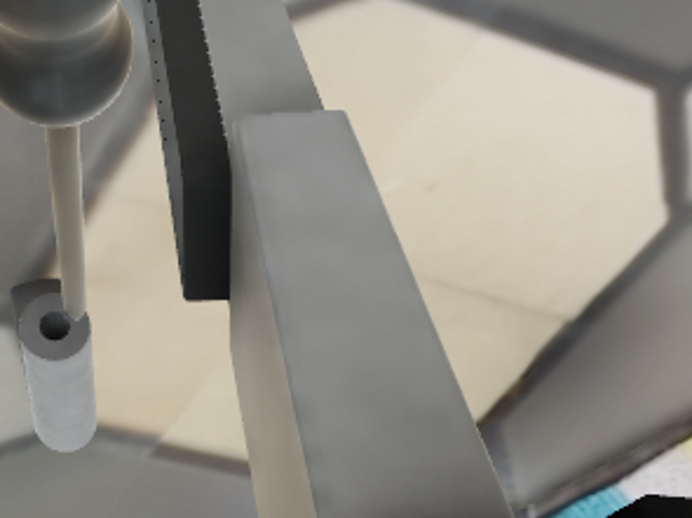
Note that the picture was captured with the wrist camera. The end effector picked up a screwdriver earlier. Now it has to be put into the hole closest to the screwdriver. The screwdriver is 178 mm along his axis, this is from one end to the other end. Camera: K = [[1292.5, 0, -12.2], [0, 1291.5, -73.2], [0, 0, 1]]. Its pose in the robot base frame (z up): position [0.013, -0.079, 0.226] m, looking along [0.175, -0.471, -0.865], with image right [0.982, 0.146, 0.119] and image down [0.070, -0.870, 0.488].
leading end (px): [76, 317]
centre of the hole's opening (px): [54, 326]
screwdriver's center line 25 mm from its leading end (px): [73, 277]
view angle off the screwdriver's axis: 15.1°
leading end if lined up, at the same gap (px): [53, 317]
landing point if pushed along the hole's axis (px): [77, 325]

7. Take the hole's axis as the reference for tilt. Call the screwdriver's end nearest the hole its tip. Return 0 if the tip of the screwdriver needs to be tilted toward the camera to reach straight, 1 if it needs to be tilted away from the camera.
0

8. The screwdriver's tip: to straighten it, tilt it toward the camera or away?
Toward, by 9.2°.

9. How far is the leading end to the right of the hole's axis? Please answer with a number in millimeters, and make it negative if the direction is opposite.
+4.2

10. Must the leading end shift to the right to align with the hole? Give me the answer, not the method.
no

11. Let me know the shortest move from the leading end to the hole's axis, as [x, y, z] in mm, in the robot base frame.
[-4.0, -0.9, -0.7]

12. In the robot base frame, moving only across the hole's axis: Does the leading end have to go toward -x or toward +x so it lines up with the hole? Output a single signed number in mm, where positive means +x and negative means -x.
-4.0

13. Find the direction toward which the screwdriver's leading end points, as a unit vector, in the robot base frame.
[0.26, -0.85, -0.47]
